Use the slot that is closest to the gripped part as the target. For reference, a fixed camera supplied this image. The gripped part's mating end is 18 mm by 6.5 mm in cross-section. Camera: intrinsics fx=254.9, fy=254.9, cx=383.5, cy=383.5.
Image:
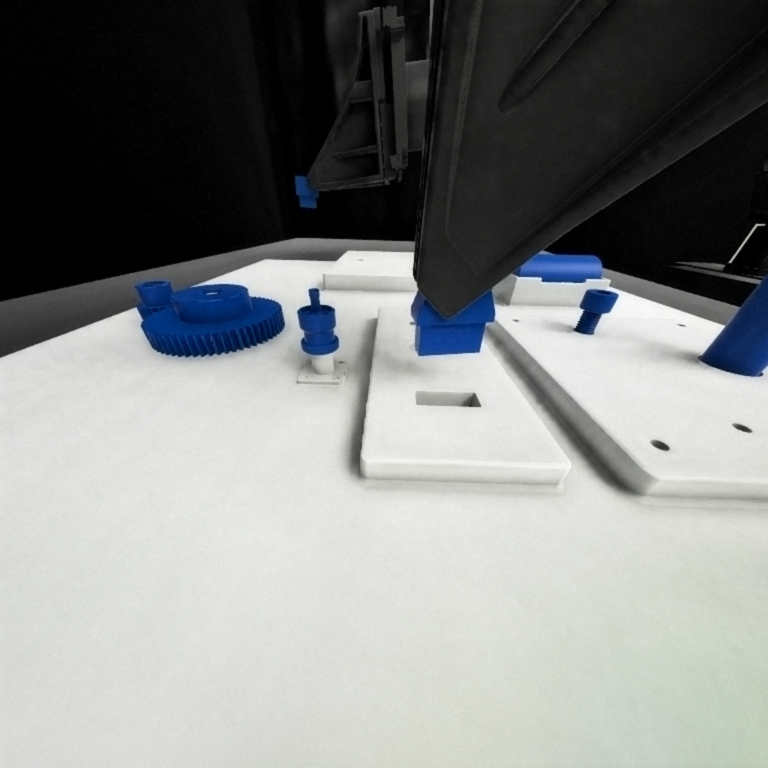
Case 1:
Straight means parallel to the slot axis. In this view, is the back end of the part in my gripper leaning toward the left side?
Yes
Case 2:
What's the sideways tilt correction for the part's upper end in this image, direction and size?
Right, 2°
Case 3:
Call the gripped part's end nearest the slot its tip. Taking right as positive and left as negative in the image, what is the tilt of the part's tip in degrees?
2°
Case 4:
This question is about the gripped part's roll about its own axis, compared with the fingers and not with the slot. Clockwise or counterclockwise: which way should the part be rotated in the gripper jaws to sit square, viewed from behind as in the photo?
Clockwise
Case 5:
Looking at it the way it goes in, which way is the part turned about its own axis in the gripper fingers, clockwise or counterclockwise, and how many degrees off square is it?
7° counterclockwise
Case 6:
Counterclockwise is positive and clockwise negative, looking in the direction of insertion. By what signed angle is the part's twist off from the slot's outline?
+7°
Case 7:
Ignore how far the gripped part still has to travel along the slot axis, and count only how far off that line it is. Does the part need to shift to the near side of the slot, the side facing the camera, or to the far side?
near
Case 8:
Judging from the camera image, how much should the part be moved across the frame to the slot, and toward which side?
2.8 mm toward the right
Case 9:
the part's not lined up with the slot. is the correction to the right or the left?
to the right
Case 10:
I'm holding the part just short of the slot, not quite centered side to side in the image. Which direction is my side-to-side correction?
Rightward.
